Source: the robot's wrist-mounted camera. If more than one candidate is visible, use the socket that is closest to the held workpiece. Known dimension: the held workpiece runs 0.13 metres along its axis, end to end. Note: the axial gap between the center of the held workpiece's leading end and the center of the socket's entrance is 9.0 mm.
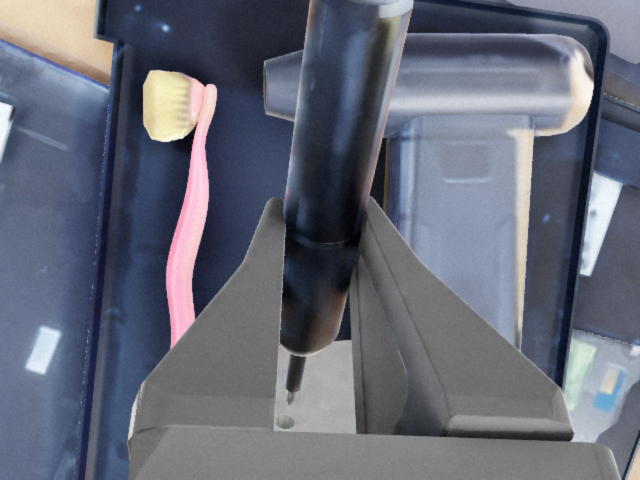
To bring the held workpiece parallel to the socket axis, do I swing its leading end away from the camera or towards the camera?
towards

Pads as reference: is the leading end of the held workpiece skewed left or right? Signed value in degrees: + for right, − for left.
0

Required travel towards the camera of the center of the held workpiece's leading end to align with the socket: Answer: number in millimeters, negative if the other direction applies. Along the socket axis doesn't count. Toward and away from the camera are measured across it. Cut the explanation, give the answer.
-2.0

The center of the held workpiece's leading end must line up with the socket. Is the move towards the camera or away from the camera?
away
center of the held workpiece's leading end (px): x=289, y=404
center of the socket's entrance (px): x=285, y=422
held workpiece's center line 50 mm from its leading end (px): x=309, y=292
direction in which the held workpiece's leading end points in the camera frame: [-0.13, 0.72, 0.68]
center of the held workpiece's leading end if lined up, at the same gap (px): x=288, y=400
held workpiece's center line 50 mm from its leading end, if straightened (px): x=314, y=263
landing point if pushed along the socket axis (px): x=285, y=426
